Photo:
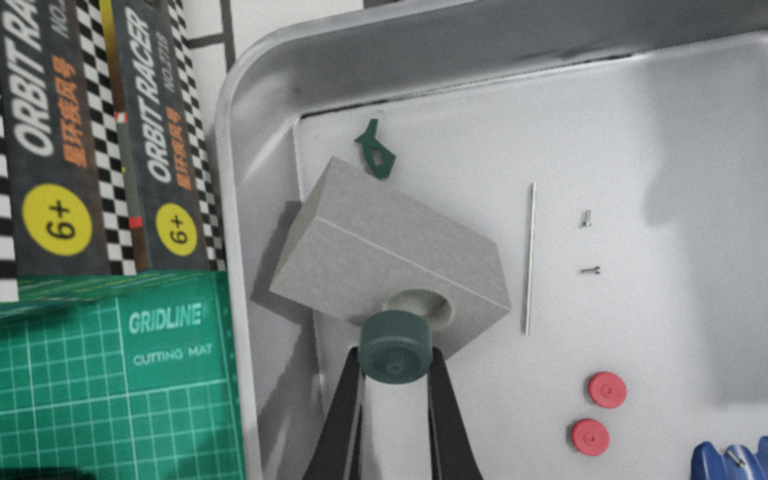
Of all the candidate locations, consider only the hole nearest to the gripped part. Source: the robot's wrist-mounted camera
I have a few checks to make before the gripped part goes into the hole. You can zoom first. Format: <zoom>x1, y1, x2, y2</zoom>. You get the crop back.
<zoom>310, 230, 480, 400</zoom>
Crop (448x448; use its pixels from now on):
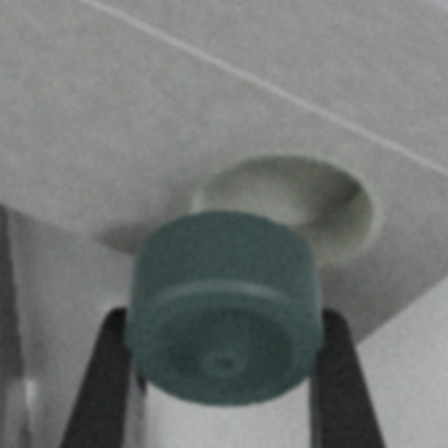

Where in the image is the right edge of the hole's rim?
(373, 218)

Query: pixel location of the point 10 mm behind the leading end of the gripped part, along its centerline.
(223, 344)

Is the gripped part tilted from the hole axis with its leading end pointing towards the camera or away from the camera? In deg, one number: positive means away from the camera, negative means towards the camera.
4

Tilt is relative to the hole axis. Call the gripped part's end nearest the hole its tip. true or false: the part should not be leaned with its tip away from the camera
true

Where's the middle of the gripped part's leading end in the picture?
(225, 270)

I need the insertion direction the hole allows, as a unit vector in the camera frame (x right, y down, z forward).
[0.05, -0.65, 0.75]

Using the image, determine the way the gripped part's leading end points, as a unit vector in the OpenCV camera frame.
[0.04, -0.59, 0.80]

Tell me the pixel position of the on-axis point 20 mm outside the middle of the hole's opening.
(284, 364)

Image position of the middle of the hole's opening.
(281, 216)

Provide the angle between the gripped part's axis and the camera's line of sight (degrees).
49 deg

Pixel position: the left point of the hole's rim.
(190, 214)

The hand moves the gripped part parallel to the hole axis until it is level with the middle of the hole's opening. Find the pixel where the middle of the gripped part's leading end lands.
(227, 206)

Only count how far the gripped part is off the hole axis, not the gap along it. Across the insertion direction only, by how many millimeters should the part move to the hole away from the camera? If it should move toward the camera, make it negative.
+2 mm

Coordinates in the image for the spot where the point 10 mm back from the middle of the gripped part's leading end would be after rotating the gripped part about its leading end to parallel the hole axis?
(222, 348)

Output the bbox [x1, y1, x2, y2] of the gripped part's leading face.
[131, 204, 318, 330]
